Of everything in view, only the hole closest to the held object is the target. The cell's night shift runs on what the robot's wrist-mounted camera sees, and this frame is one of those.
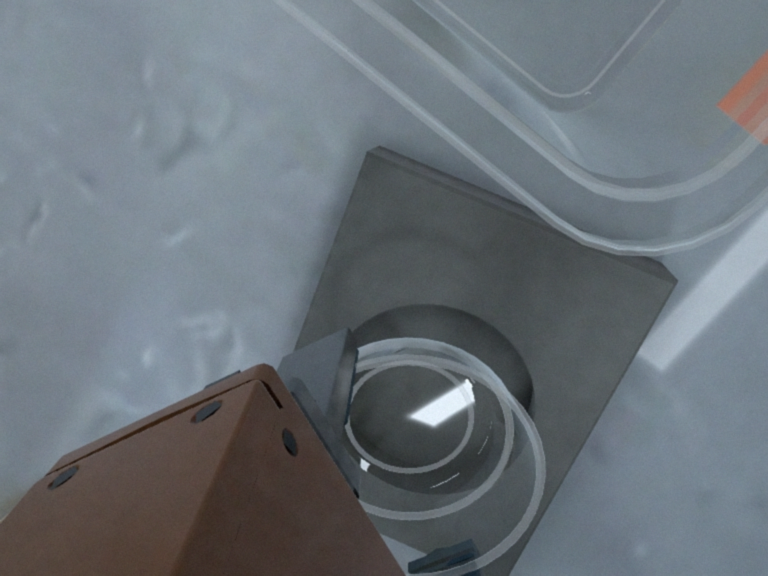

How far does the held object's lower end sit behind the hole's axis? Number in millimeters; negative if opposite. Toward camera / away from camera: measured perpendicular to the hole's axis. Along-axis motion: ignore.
1.9
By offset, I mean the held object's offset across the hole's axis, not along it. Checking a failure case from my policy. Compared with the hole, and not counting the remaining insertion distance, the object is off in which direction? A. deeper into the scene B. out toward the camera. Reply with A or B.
A
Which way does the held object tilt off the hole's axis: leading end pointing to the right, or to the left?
left
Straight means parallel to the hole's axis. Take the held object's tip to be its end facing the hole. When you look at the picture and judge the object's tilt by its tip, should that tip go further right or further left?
The tip should go further right.
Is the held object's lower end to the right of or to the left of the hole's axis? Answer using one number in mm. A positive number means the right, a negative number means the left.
-5.6
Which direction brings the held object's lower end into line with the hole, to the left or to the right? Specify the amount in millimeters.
5.6 mm right
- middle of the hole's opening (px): [428, 403]
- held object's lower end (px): [408, 416]
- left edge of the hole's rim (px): [328, 376]
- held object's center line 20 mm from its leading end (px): [408, 448]
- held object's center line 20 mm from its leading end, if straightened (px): [400, 444]
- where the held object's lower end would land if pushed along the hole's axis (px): [412, 403]
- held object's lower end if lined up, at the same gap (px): [425, 415]
